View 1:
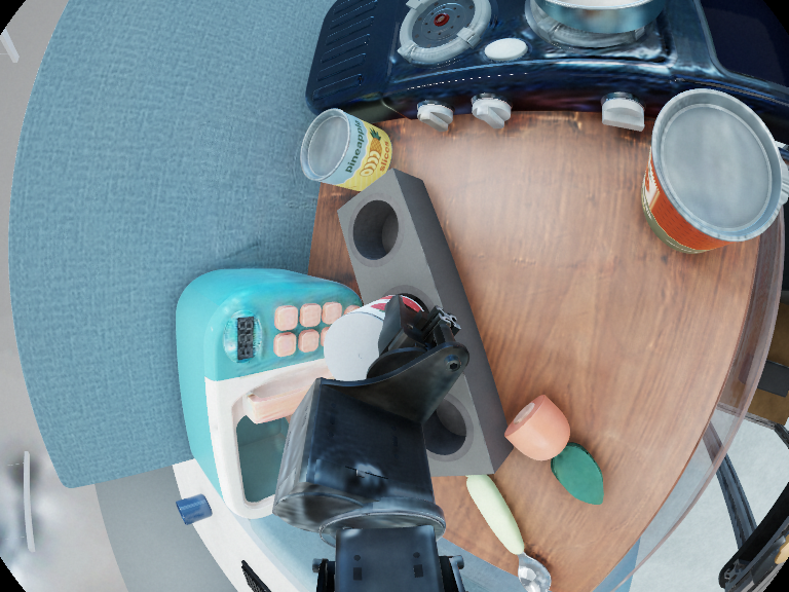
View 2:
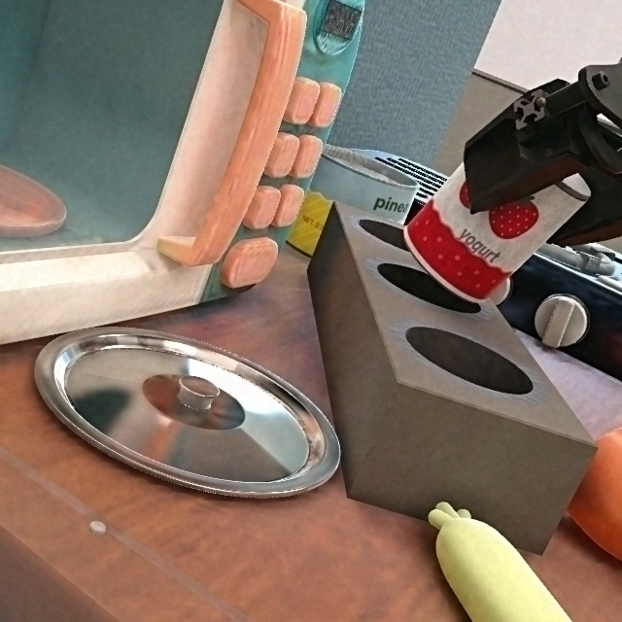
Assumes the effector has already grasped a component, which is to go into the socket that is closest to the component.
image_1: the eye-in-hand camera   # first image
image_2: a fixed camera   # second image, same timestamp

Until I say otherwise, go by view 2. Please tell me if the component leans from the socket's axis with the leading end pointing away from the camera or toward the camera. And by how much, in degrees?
8 degrees away
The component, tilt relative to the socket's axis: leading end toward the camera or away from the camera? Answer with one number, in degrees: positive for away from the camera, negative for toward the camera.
8
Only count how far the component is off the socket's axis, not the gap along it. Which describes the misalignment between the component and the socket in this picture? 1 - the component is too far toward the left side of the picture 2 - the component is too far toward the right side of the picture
2
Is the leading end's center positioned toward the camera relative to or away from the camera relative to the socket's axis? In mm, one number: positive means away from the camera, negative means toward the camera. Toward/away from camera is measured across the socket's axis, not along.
0.5
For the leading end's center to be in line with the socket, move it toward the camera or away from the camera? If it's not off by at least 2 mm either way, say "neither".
neither
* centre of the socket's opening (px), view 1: [404, 325]
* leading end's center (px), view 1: [397, 327]
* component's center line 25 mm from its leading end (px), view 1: [384, 337]
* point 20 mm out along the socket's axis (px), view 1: [386, 329]
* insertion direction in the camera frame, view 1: [0.62, -0.05, 0.78]
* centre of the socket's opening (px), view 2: [428, 287]
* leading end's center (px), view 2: [443, 265]
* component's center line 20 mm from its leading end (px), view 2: [477, 230]
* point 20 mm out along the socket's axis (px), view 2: [448, 243]
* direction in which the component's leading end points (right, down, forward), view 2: [-0.59, 0.67, 0.44]
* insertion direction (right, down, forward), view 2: [-0.35, 0.89, 0.30]
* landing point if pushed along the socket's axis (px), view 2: [433, 289]
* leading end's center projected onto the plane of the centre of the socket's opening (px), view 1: [407, 325]
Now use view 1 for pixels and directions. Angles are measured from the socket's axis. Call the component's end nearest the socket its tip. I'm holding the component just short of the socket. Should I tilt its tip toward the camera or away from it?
Toward the camera.
